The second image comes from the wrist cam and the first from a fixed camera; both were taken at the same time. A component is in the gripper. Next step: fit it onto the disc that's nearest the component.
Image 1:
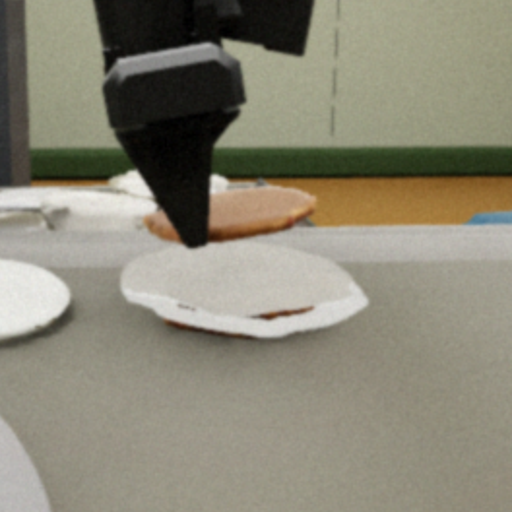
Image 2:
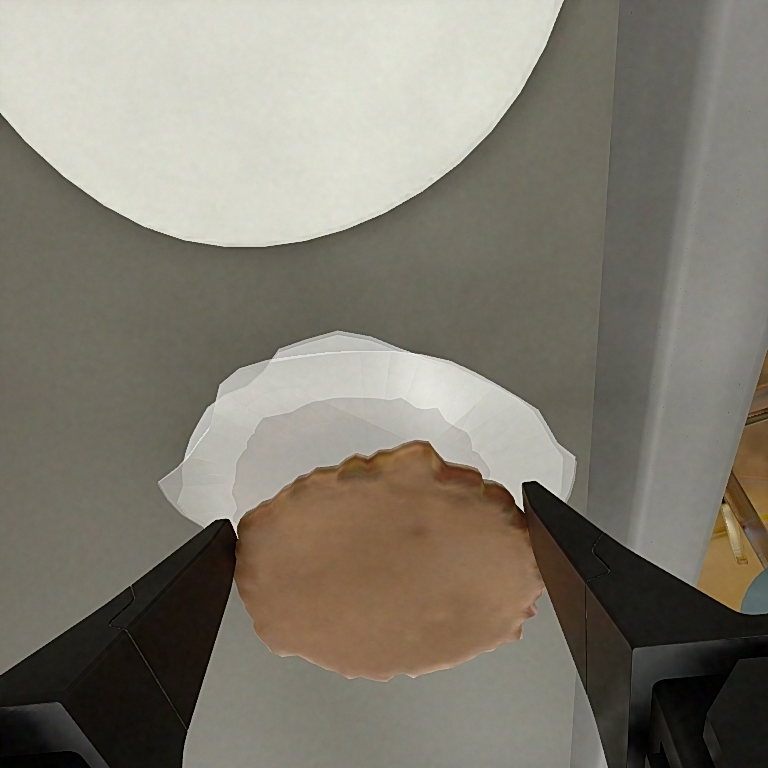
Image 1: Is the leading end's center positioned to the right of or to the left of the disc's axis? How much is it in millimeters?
left, 5.0 mm
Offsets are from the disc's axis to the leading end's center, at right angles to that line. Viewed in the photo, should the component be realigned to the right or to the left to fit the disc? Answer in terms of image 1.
Right
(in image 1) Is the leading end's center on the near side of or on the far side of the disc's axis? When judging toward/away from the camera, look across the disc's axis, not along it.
far side
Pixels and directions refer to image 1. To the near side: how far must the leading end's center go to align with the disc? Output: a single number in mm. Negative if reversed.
+6.2
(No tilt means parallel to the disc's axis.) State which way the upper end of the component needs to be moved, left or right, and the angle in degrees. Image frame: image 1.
Right, 10 degrees
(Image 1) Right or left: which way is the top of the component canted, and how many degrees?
Left, 10 degrees
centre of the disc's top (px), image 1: (236, 272)
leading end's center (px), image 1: (229, 219)
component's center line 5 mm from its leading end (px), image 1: (227, 211)
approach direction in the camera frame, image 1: [-0.01, 0.97, 0.23]
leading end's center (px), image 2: (385, 567)
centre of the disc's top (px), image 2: (367, 499)
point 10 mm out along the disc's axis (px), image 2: (366, 524)
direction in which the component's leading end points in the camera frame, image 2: [0.01, -0.55, 0.84]
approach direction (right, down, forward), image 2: [0.00, -0.68, 0.73]
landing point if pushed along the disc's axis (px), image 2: (385, 489)
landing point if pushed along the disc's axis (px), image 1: (227, 268)
